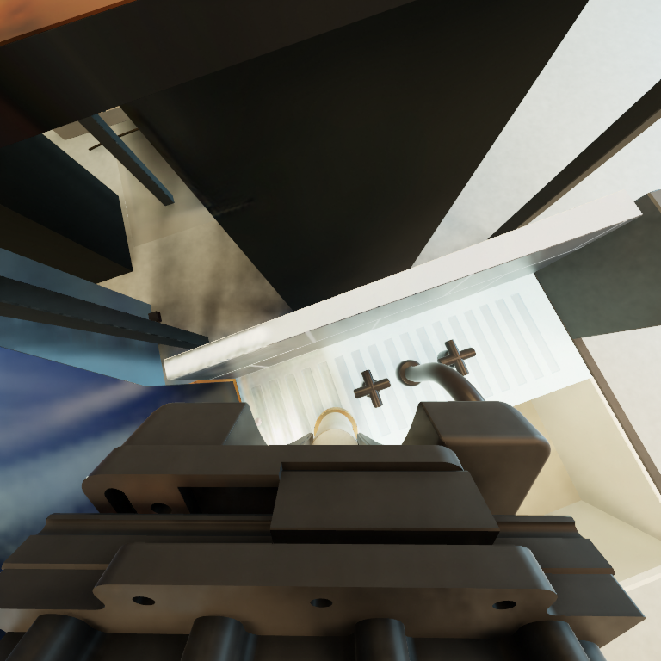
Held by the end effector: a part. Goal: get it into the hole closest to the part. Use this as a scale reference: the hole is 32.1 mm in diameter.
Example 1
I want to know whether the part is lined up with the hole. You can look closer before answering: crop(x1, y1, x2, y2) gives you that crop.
crop(280, 380, 380, 480)
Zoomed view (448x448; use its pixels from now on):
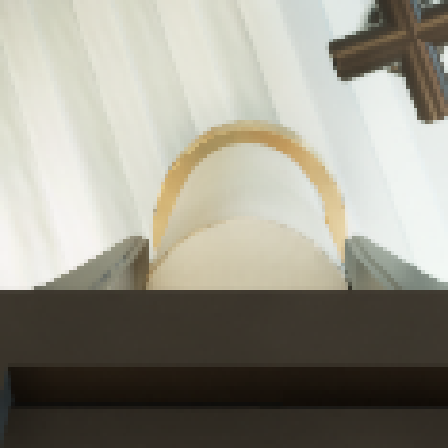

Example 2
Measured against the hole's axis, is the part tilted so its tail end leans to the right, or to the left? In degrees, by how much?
Right, 1°

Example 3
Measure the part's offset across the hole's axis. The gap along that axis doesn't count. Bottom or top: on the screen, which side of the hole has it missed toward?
top

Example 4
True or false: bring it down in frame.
True

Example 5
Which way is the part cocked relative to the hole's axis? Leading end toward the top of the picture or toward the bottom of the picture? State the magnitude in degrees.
Down, 3°

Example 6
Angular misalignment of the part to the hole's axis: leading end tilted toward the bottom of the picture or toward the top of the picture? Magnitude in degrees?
Down, 3°

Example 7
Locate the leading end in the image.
(247, 218)

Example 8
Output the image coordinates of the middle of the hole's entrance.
(249, 231)

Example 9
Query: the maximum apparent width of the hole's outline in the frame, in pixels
168 px

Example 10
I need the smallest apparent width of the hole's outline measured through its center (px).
156 px

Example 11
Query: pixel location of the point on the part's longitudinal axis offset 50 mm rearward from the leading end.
(247, 274)

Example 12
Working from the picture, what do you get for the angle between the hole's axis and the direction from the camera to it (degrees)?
13°

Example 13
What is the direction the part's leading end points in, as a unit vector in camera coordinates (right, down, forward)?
[0.02, 0.24, 0.97]

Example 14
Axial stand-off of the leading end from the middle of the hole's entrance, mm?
Hard to tell when looking along the axis: about 0 to 23 mm. A side view would settle it.

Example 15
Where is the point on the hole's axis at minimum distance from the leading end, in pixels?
(249, 233)
